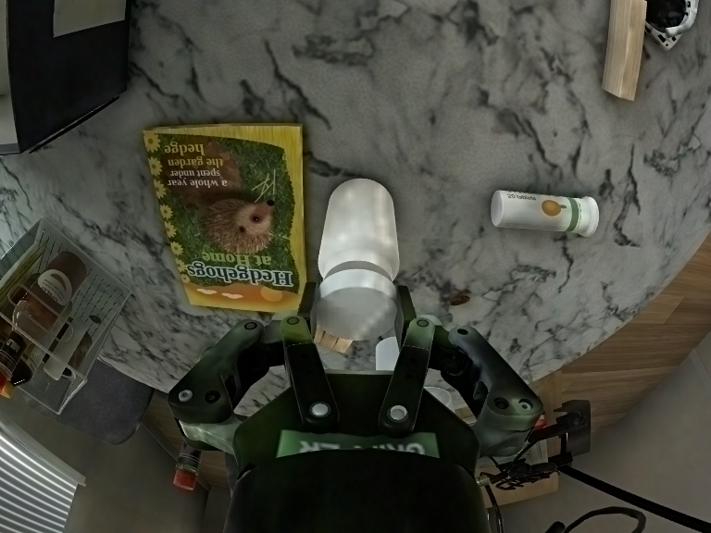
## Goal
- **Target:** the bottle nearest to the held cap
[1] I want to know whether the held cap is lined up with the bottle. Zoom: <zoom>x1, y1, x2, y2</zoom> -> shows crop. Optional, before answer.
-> <zoom>300, 230, 440, 370</zoom>
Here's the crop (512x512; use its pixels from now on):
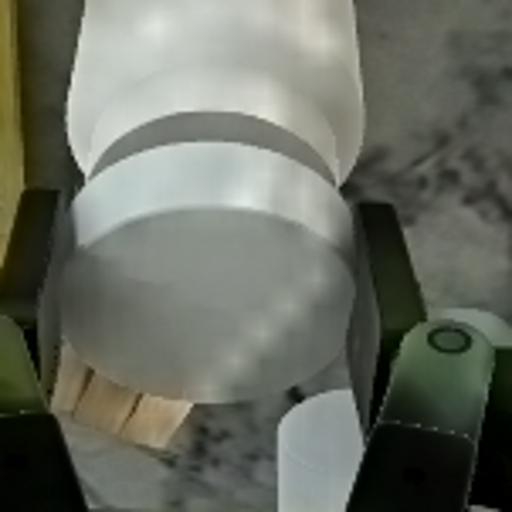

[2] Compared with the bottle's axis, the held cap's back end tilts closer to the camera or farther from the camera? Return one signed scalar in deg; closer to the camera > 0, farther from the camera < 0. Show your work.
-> If it were straight, the held cap would be seen about 46° from end-on
It's seen about 47° from end-on
Its back end leans 47 - 46 = 1° farther from the camera, so its leading end points closer to the camera
=> -1

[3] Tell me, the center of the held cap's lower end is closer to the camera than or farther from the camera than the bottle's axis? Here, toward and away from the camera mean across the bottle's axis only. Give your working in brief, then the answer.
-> Leading end at [208, 251], bottle at [211, 209]
Gap along the axis ≈ 7.0 mm
Pushed straight on, it lands at [210, 220]
Its miss has a component of 10.8 px farther from the camera
Scale that way ≈ 4.48 px/mm
Offset = 10.8 / 4.48 = 2.4 mm
=> farther

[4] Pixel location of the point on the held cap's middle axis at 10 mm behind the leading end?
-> [208, 299]

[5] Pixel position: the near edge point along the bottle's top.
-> [215, 109]

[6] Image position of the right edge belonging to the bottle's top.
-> [340, 214]

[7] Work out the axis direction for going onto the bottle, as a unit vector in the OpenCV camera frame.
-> [0.03, -0.65, 0.76]

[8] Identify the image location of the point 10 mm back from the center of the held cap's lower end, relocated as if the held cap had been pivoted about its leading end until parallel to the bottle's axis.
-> [206, 298]
